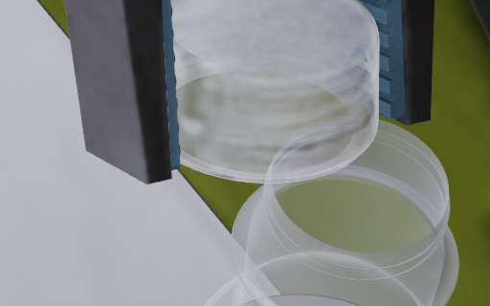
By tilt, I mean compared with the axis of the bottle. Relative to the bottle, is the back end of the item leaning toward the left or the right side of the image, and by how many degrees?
Toward the left side, 6 degrees

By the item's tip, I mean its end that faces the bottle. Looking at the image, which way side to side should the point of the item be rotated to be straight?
Left

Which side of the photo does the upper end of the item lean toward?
The left.

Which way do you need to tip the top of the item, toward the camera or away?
toward

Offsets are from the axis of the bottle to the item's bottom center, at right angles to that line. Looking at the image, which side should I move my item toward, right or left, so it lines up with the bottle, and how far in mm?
Right, 20 mm

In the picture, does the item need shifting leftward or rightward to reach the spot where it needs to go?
It needs shifting rightward.
